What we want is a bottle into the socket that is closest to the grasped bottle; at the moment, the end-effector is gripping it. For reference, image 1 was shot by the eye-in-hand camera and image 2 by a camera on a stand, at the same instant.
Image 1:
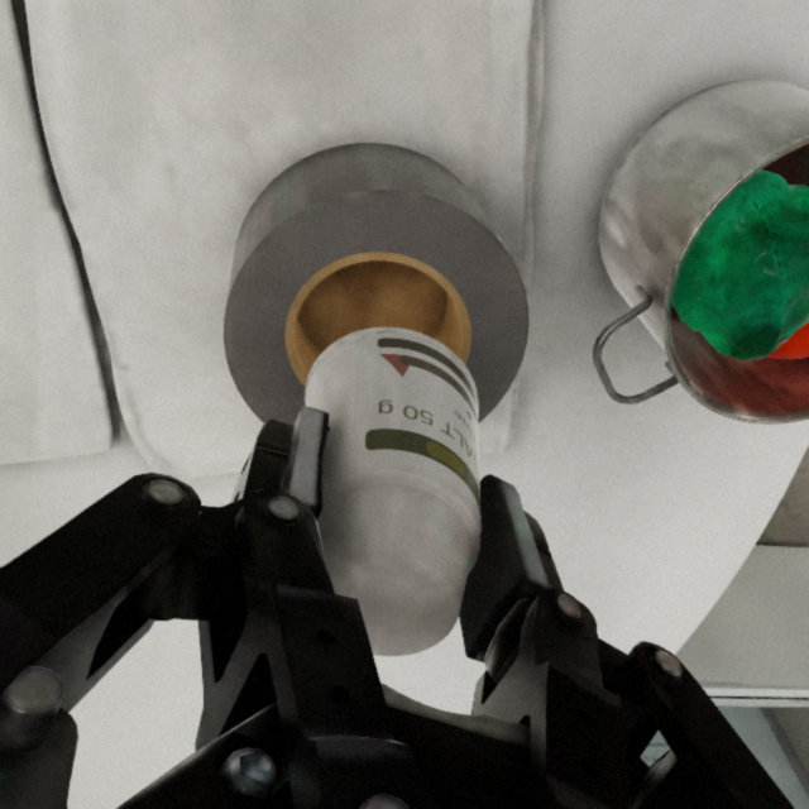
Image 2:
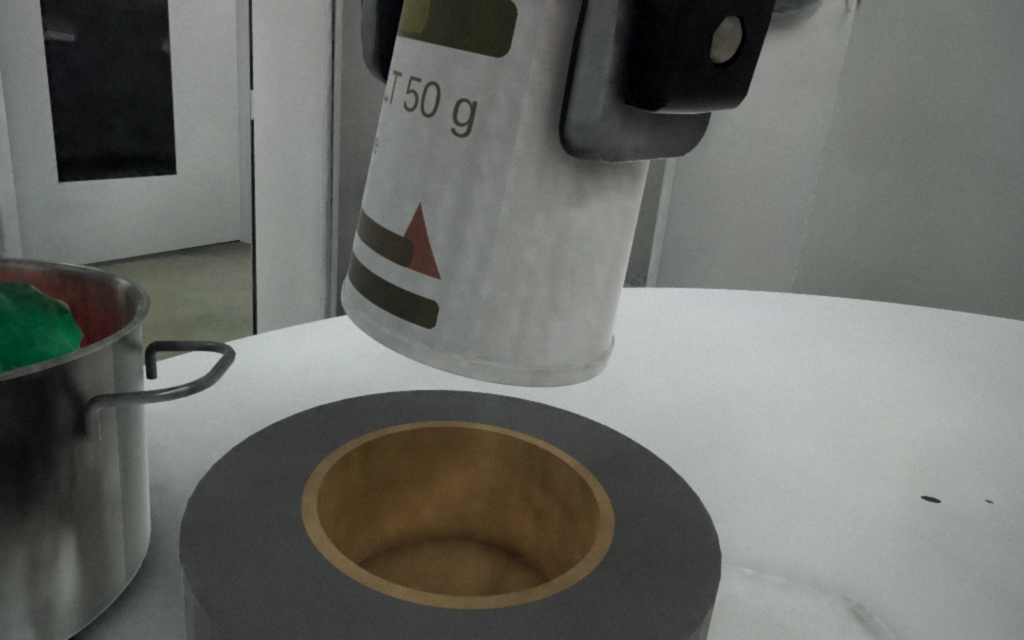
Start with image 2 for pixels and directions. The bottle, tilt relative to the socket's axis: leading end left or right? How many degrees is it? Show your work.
Leading end at (477,320)
30 mm back along its center line: (522,134)
If it were straight, that would be at (493,129)
The difference has a component of 28.8 px right
At about 6.78 px/mm, that's 28.8 / 6.78 = 4.2 mm
Its back end leans asin(4.2 / 30) = 8° that way, so its leading end points left
=> 8° left
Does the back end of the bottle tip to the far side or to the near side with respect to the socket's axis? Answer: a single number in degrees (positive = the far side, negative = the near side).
-1
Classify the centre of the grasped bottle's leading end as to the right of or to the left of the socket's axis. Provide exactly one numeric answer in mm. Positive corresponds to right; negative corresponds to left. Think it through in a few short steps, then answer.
Leading end at (477,320), socket at (460,495)
Gap along the axis ≈ 31.9 mm
Pushed straight in, it lands at (462,492)
Its miss has a component of 1.5 px right
Scale that way ≈ 5.74 px/mm
Offset = 1.5 / 5.74 = 0.3 mm
=> 0.3
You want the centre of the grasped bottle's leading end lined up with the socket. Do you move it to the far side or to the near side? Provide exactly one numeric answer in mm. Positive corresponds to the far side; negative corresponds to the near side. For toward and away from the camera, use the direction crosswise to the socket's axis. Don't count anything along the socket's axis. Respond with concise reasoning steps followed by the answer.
Image 2: leading end at (477,320), socket at (460,495)
Image 1: leading end at (392,402), socket at (379,341)
Let g be the gap along the axis, d the offset away from image 2's camera, and s the offset to the right in image 2
s ≈ 0.3 mm
In image 2 it looks 27.4 mm out along the axis: 0.84 g + 0.54 d = 27.4
In image 1 it looks 16.1 mm out along the axis: 0.48 g + 0.85 d + 0.23 s = 16.1
Solving: g = 32.2 mm, d = 0.7 mm
=> -0.7
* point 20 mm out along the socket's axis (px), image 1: (386,376)
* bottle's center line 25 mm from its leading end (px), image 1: (389,464)
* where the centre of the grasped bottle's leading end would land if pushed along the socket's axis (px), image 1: (380,344)
